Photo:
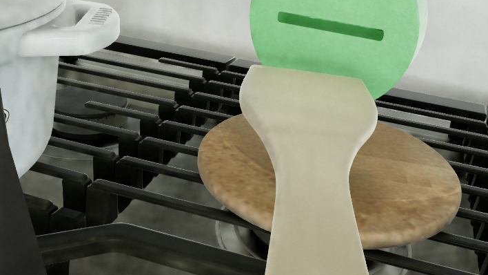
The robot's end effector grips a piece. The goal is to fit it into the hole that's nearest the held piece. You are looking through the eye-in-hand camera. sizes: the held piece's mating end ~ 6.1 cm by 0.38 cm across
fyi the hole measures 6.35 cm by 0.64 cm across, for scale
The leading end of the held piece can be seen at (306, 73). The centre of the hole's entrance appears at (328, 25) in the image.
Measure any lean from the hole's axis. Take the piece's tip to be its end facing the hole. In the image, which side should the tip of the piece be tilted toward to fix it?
Right
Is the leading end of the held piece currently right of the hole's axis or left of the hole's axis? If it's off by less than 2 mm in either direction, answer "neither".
neither
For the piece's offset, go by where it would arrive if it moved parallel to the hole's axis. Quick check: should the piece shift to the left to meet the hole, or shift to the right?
It should shift to the right.
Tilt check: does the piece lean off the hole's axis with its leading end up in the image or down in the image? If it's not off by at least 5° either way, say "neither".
neither
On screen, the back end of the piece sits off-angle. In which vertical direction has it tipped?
Up
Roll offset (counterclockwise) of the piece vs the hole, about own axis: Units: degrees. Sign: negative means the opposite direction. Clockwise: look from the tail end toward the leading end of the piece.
-1
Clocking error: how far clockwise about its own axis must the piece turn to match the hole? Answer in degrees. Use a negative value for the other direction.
-1
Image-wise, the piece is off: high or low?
Low
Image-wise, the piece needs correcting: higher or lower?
Higher
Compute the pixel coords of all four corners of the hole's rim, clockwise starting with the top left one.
(278, 10), (384, 30), (382, 41), (277, 21)
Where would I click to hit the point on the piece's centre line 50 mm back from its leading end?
(307, 101)
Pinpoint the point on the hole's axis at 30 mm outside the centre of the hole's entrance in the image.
(311, 36)
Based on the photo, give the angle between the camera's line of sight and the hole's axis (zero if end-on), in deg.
20°
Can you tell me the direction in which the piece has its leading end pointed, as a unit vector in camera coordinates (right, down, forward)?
[0.06, -0.35, 0.94]
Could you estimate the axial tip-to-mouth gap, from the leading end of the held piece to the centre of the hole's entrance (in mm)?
33 mm
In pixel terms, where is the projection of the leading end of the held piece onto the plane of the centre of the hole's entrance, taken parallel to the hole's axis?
(324, 58)
